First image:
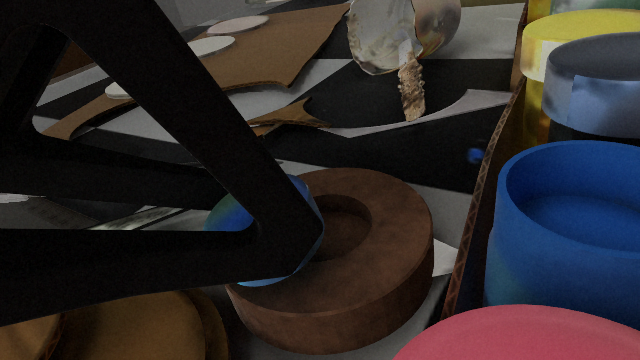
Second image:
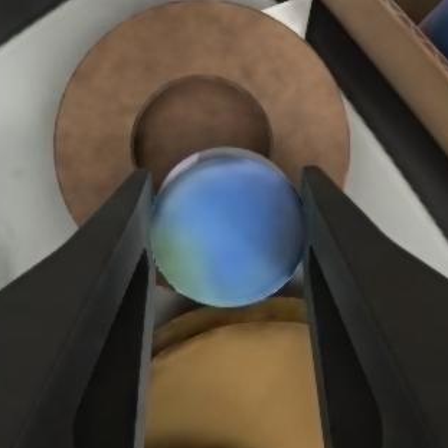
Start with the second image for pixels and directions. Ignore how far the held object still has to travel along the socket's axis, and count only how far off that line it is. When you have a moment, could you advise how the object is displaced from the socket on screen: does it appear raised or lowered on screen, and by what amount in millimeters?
Lowered, 14.6 mm
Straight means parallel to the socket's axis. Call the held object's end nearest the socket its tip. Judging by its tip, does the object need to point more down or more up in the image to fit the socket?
down
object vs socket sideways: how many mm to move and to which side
4.8 mm, left
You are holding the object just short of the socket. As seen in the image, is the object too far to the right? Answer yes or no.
Yes
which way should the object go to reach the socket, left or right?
left
